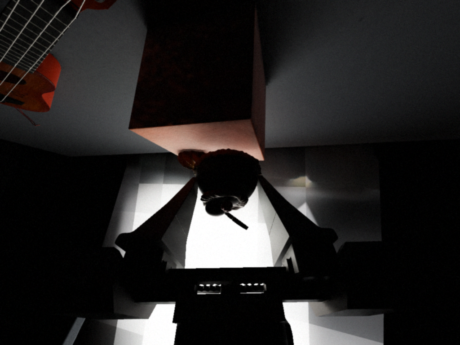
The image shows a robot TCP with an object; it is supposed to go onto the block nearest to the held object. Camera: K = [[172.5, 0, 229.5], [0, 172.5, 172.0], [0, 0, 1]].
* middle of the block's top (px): [209, 147]
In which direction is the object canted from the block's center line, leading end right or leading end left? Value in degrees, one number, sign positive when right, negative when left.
-1
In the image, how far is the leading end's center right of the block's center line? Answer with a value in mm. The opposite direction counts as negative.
20
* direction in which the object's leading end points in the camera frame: [0.00, -0.84, 0.54]
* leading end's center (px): [227, 169]
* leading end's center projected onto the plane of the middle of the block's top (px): [229, 149]
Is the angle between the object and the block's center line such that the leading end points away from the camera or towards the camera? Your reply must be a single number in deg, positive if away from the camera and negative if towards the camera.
21
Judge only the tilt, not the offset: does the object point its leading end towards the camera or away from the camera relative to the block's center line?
away
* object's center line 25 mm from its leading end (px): [227, 192]
